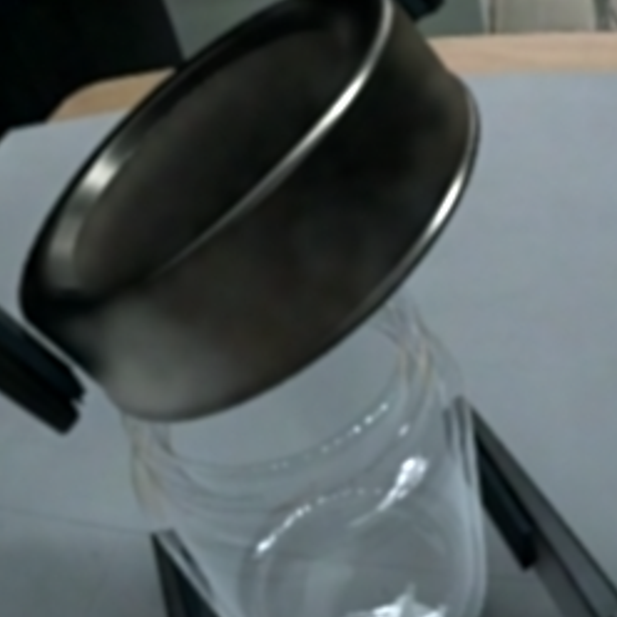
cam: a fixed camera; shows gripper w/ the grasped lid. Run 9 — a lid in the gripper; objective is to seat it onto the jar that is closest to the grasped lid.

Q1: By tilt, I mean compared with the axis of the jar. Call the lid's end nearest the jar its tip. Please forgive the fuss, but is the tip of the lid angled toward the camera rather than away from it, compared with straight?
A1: Yes
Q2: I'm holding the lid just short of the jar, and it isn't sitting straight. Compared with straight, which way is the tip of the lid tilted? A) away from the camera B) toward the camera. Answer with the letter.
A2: B
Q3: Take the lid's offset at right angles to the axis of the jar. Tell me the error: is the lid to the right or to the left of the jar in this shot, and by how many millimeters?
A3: To the right, 8.7 millimeters
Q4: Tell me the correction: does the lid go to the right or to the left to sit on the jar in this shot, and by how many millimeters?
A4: To the left, 8.7 millimeters
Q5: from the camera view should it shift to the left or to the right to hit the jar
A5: to the left
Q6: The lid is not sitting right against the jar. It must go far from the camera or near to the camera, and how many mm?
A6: Far from the camera, by 8.7 mm.
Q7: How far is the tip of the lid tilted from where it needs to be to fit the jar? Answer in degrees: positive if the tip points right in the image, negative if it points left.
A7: +21.0°
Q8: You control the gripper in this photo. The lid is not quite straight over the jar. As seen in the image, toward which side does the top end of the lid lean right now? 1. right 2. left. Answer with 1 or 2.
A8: 2
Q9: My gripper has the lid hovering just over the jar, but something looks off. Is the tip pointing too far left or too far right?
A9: Too far right.
